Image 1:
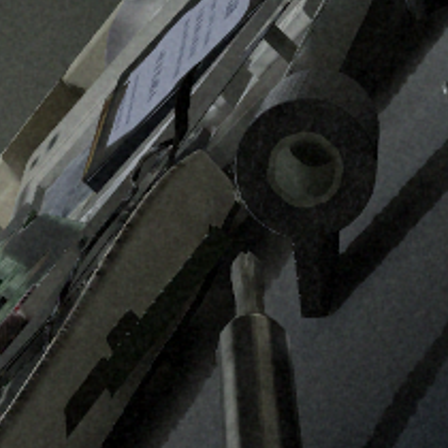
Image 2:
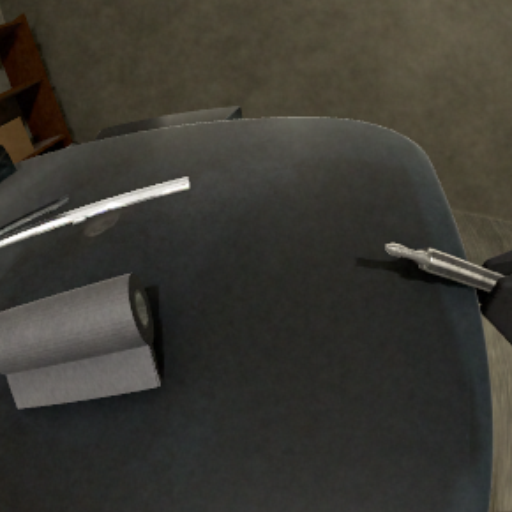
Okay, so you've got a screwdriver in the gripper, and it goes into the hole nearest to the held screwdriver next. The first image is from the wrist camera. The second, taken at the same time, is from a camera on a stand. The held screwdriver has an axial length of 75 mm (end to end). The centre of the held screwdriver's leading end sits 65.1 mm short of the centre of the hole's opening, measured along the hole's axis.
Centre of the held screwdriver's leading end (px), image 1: (245, 256)
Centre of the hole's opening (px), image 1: (305, 169)
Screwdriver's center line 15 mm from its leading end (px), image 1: (253, 344)
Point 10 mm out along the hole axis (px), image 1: (301, 180)
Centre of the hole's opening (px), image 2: (141, 309)
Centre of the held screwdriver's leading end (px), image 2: (384, 246)
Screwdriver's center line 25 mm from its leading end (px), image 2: (449, 266)
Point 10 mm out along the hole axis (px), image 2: (179, 299)
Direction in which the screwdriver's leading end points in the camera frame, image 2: [-0.98, -0.18, -0.02]
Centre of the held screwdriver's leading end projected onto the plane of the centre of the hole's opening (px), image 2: (138, 308)
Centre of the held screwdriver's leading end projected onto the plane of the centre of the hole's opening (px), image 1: (282, 169)

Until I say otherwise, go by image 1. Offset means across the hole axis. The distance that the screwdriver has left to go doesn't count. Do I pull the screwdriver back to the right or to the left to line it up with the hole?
right

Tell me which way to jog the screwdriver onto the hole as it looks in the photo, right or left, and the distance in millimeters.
Right, 3.1 millimeters

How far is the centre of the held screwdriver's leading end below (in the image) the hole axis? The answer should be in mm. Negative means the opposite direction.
0.0

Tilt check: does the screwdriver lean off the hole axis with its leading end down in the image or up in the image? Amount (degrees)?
24 degrees up
